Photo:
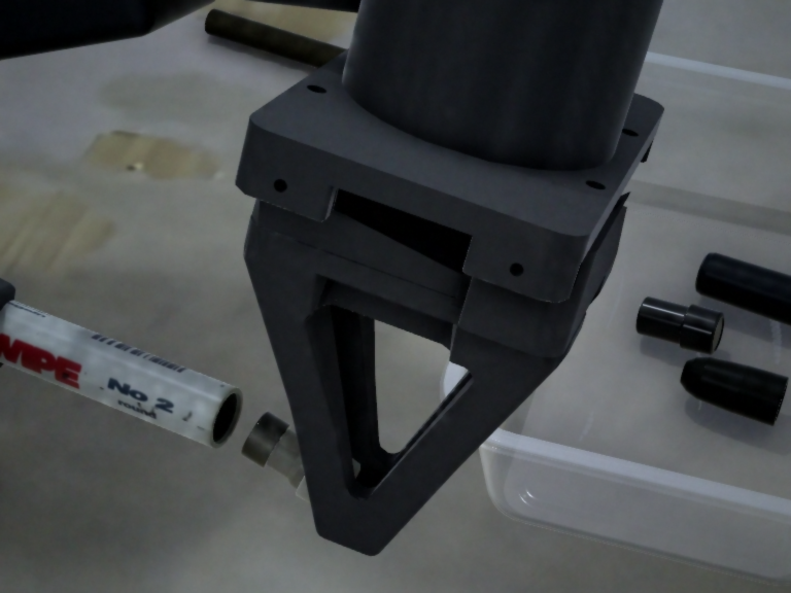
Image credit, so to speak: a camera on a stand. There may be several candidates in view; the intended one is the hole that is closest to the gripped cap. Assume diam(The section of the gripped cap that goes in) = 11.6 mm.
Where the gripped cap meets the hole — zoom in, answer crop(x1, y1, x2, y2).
crop(180, 350, 320, 490)
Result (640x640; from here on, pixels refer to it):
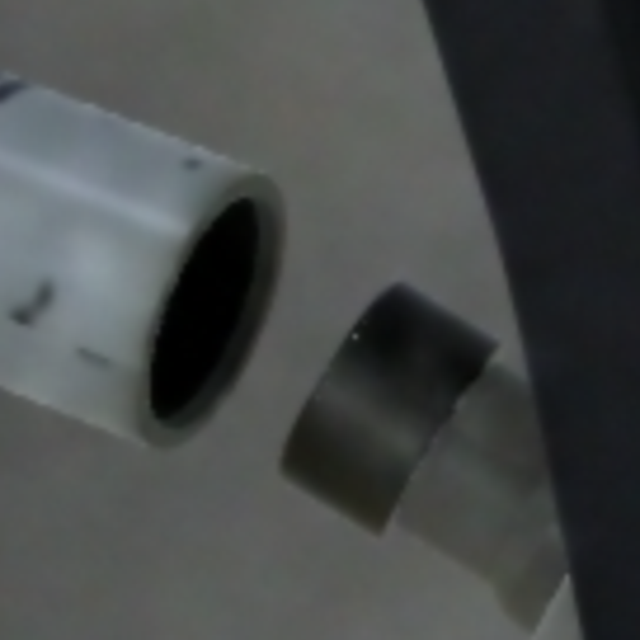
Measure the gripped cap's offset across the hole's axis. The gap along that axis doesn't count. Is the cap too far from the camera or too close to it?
Too far from the camera, by 3.1 mm.
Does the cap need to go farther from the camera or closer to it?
Closer to the camera, by 3.1 mm.
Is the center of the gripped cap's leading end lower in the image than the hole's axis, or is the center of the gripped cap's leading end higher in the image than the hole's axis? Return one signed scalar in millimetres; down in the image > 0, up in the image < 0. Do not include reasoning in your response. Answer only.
0.7
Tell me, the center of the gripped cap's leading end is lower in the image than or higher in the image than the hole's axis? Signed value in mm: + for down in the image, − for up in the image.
0.7
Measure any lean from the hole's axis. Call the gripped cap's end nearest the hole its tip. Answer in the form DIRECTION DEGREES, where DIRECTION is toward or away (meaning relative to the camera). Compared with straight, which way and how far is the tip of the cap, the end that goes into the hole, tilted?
toward 13.6
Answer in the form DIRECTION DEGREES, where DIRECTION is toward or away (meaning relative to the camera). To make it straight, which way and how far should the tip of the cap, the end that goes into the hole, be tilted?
away 13.6
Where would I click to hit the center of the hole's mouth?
(214, 312)
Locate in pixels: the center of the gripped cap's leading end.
(336, 376)
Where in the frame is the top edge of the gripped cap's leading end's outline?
(398, 275)
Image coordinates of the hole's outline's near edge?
(171, 295)
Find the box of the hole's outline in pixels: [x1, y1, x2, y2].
[150, 196, 276, 429]
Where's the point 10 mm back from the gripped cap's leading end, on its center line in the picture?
(508, 482)
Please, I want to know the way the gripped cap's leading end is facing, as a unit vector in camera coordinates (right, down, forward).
[-0.85, -0.51, 0.09]
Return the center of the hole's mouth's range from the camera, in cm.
39.2 cm
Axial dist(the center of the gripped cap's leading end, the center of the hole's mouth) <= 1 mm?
No
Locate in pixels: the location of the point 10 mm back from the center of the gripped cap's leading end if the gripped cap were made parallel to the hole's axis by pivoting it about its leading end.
(514, 447)
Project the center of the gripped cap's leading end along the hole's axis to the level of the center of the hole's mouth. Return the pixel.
(230, 334)
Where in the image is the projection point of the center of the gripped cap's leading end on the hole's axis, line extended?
(320, 354)
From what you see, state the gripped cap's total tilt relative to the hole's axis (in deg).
16.8
